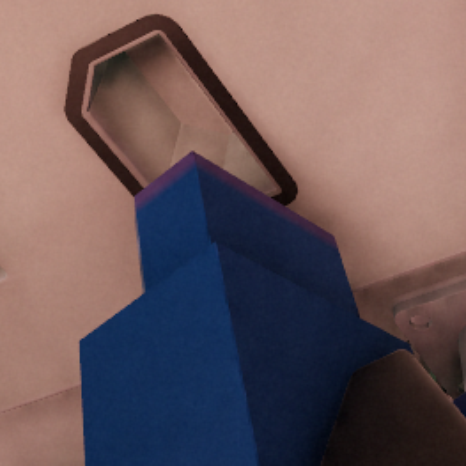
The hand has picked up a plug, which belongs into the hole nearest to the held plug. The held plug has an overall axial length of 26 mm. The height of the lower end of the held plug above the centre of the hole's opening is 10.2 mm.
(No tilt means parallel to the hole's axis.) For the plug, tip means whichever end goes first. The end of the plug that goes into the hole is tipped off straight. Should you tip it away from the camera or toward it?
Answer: away
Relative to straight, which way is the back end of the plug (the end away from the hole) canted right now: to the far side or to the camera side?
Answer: Far side
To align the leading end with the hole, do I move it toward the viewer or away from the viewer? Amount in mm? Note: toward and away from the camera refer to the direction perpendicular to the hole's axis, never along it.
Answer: 1.3 mm away
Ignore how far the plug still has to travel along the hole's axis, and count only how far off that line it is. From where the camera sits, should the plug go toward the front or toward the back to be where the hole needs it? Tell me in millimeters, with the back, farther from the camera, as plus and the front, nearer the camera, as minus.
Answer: +1.3 mm
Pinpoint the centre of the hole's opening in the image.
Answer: (171, 138)
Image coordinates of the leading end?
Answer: (230, 224)
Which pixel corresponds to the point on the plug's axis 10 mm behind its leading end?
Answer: (255, 340)
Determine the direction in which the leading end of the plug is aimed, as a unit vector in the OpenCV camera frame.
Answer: [-0.19, -0.63, 0.75]
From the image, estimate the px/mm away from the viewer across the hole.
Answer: 8.9
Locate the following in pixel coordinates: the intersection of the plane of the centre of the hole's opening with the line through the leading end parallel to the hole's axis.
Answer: (243, 140)
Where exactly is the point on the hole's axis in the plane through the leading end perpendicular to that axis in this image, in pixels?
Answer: (150, 221)
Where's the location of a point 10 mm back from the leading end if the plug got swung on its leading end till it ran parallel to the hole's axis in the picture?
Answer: (214, 329)
